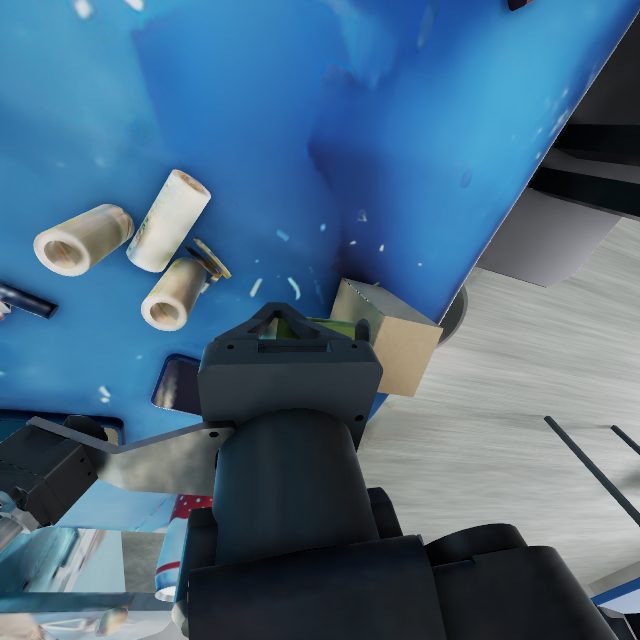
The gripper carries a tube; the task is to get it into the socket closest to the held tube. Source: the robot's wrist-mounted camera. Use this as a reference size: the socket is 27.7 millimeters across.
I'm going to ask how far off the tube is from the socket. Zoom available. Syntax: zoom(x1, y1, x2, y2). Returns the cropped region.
zoom(220, 240, 410, 430)
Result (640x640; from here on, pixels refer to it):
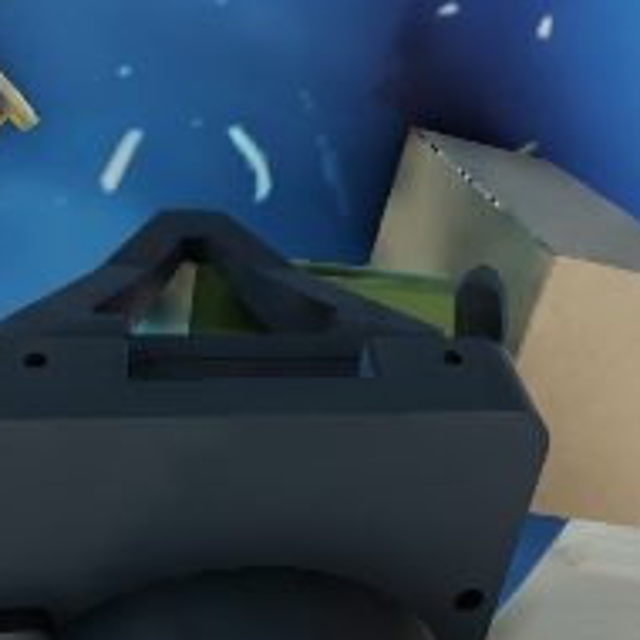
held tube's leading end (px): (441, 339)
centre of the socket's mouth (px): (469, 344)
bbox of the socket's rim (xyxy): [440, 277, 501, 413]
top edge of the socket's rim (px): (481, 275)
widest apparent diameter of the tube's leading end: 126 px
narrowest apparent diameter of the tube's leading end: 21 px
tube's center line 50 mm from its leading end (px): (195, 314)
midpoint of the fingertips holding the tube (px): (187, 274)
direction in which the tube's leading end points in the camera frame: [0.99, 0.10, 0.05]
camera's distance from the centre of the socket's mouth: 19.7 cm
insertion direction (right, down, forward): [0.94, 0.19, 0.27]
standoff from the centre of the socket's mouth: 3.1 mm
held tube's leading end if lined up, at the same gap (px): (454, 341)
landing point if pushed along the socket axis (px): (455, 341)

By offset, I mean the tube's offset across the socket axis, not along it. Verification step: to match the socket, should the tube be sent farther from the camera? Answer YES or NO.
NO

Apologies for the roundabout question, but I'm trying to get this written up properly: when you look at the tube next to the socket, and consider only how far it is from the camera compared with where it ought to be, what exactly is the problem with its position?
It's too far from the camera

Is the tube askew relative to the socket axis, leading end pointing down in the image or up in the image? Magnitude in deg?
up, 5.0°

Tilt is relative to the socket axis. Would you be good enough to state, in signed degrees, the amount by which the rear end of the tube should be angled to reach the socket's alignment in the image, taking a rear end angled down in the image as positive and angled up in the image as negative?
-5.0°

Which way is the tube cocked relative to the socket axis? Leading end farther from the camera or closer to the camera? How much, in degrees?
closer, 12.7°

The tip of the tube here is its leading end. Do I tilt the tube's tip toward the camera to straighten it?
No.
